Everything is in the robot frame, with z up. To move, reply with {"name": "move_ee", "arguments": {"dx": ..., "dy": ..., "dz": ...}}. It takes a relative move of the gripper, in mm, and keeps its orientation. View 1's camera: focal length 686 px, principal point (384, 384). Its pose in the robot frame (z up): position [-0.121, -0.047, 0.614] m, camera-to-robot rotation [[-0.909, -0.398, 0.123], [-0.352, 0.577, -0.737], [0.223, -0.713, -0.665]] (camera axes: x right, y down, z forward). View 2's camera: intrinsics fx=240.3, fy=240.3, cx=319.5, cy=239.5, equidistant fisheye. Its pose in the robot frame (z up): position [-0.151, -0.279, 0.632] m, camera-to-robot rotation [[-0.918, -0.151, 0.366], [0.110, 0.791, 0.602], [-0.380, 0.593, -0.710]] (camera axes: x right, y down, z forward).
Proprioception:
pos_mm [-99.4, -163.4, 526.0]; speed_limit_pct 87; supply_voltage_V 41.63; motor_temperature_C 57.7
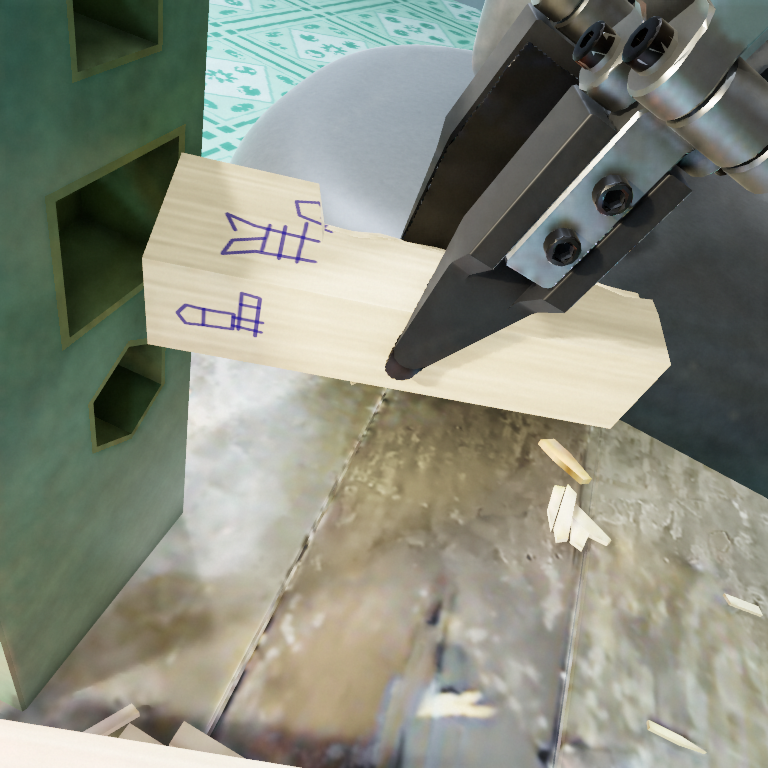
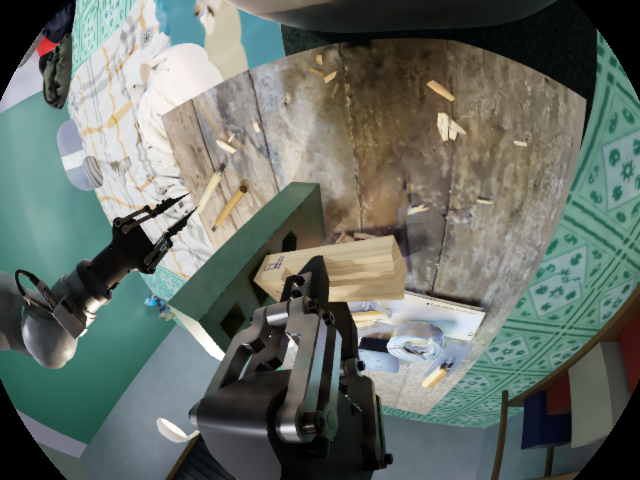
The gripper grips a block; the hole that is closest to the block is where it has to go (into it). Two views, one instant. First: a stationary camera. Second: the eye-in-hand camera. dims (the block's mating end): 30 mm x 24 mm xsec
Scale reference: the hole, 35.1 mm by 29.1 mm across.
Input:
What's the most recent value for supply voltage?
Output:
41.63 V
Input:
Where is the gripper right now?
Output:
[-99.4, -163.4, 526.0]
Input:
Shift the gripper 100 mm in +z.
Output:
{"name": "move_ee", "arguments": {"dx": 0.0, "dy": 0.0, "dz": 100.0}}
